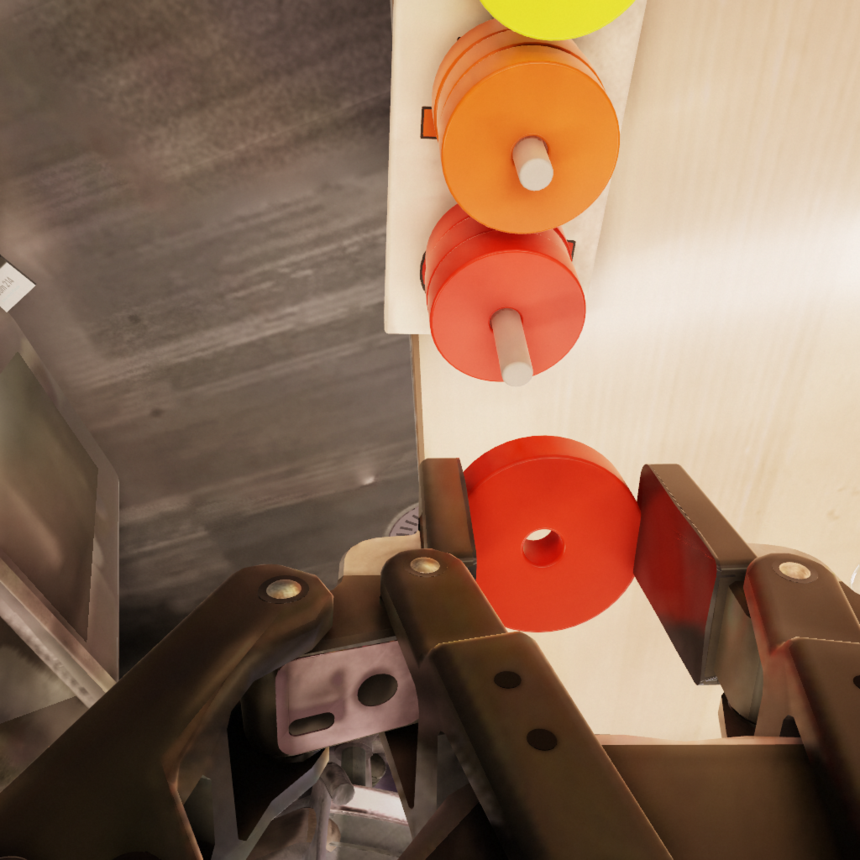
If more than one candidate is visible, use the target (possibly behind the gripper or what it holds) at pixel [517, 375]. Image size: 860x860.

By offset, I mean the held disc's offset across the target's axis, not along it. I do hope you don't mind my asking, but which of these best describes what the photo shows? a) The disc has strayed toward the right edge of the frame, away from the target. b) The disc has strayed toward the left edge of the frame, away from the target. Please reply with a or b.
b

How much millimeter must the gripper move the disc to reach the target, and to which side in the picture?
2 mm to the right

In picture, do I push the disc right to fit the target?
Yes

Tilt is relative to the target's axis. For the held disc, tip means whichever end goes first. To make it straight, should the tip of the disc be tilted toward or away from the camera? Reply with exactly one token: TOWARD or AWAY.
TOWARD

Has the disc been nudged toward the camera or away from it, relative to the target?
Away from it

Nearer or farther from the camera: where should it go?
nearer

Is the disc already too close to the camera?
No

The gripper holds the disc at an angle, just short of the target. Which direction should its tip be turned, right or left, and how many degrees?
Right, 4.2 degrees

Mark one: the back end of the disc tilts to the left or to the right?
right

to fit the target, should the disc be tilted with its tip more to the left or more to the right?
right
